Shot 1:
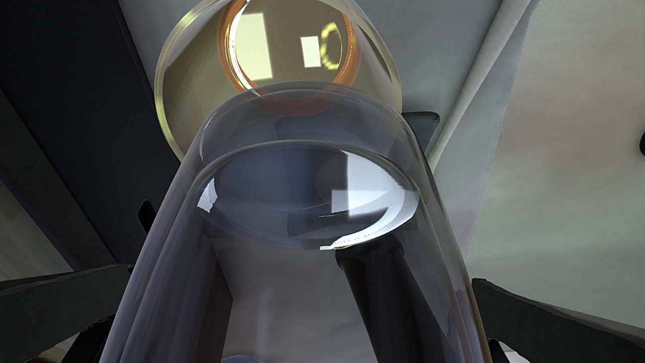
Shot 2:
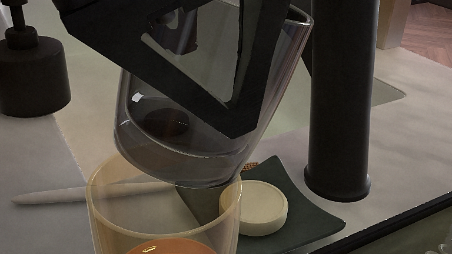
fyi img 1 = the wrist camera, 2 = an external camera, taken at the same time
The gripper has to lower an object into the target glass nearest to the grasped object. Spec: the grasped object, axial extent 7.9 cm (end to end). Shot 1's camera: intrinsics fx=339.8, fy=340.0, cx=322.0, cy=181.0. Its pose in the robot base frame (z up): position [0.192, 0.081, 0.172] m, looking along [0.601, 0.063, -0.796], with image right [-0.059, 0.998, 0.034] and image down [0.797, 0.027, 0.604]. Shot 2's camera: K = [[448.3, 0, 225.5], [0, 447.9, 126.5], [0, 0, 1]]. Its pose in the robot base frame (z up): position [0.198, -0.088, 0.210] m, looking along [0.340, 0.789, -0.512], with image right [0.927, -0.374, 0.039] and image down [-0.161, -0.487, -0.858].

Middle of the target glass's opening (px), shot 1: (281, 120)
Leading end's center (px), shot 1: (308, 164)
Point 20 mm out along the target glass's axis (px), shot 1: (276, 158)
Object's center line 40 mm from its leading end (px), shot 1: (303, 306)
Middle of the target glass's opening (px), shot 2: (165, 181)
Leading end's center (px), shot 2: (177, 151)
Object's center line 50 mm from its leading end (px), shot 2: (211, 54)
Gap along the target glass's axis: 9.7 mm
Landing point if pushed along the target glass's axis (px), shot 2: (177, 168)
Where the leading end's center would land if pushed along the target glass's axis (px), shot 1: (308, 146)
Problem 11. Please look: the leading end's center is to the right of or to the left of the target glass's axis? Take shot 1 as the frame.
Right
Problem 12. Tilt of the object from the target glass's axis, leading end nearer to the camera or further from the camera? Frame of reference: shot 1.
Nearer
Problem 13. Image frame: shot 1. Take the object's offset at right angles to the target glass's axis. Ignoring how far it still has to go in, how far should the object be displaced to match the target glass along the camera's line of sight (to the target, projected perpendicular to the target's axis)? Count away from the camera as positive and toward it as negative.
-8.1 mm
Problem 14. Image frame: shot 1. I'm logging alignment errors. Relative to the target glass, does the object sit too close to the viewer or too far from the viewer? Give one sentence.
It sits too far from the viewer.
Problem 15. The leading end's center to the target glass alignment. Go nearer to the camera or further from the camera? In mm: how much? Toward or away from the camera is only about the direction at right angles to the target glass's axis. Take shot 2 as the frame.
Nearer, 10.4 mm
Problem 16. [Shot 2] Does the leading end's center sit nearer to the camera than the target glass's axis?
No
